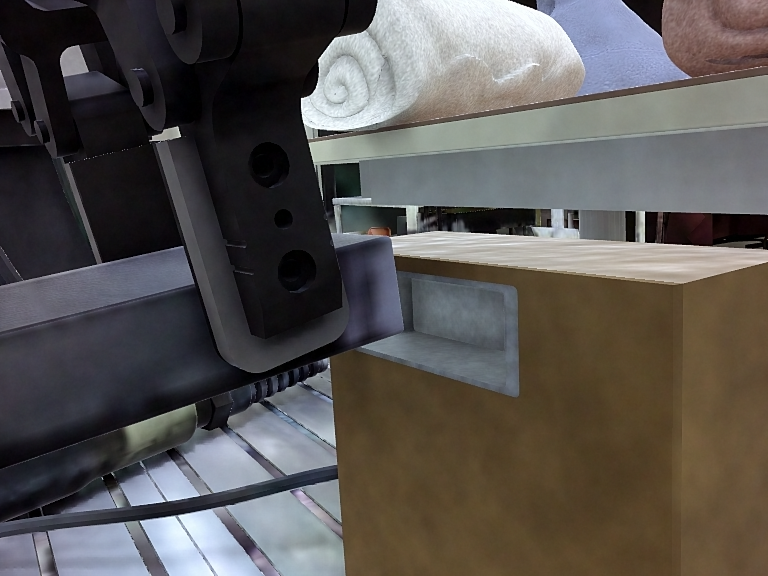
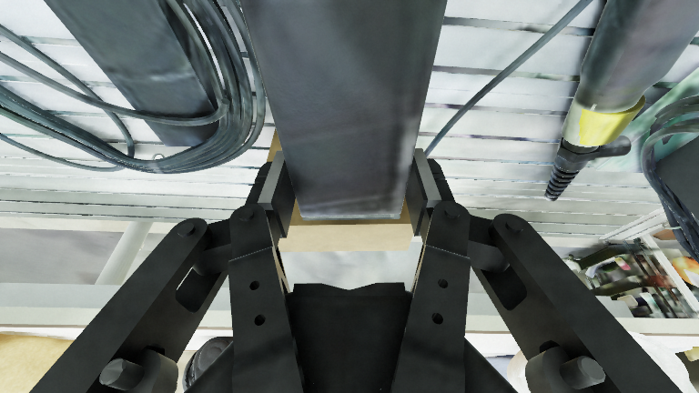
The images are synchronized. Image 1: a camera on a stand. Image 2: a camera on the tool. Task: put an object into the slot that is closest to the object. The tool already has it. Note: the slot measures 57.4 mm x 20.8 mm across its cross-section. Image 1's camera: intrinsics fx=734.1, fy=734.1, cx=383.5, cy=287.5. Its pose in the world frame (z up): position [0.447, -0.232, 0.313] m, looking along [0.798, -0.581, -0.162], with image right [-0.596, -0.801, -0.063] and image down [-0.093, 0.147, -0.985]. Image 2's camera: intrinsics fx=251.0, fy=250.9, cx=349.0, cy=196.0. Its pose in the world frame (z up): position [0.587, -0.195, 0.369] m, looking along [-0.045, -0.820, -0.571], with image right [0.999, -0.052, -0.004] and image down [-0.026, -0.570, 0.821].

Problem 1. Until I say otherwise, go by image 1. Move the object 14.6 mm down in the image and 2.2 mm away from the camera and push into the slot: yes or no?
No. Swing the object's tail end 6 degrees up in the image, pivoting on its leading end. Then make that move, and slide it straight in.
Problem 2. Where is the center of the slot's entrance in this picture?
(417, 321)
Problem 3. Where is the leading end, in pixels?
(322, 274)
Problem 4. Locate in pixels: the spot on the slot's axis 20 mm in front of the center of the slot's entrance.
(348, 337)
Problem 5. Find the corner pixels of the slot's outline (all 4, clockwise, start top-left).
(347, 269), (503, 291), (507, 388), (352, 344)
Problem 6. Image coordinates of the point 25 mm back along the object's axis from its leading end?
(216, 304)
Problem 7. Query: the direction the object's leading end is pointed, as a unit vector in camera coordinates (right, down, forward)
[0.79, -0.25, 0.57]
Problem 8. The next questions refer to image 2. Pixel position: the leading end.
(350, 202)
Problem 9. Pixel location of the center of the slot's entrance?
(351, 204)
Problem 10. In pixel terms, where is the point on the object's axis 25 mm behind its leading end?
(348, 170)
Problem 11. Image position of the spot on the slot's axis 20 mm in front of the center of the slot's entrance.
(349, 187)
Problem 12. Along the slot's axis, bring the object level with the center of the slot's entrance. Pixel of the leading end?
(352, 223)
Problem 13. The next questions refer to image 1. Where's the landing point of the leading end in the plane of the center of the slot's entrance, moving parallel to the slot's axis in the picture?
(411, 260)
